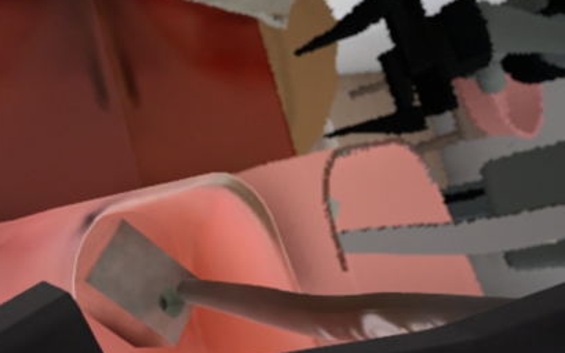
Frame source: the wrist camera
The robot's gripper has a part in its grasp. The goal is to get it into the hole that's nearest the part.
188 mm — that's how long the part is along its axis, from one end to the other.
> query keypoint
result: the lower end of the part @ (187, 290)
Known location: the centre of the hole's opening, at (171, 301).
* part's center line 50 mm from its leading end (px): (267, 305)
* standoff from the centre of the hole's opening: 6.9 mm
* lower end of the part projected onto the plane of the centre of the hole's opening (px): (175, 291)
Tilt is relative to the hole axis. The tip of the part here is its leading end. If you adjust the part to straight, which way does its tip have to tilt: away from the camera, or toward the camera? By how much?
Toward the camera, 9.6 degrees
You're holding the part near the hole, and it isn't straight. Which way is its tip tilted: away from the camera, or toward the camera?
away
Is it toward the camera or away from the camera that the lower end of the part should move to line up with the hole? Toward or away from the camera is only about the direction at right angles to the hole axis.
toward
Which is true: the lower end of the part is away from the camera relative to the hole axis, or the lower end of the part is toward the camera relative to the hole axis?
away
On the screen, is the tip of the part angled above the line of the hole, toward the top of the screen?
Yes
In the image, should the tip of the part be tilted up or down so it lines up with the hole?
down
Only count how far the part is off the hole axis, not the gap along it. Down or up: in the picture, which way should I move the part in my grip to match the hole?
down
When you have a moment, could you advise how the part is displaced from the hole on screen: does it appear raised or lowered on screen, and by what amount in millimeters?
Raised, 3.3 mm
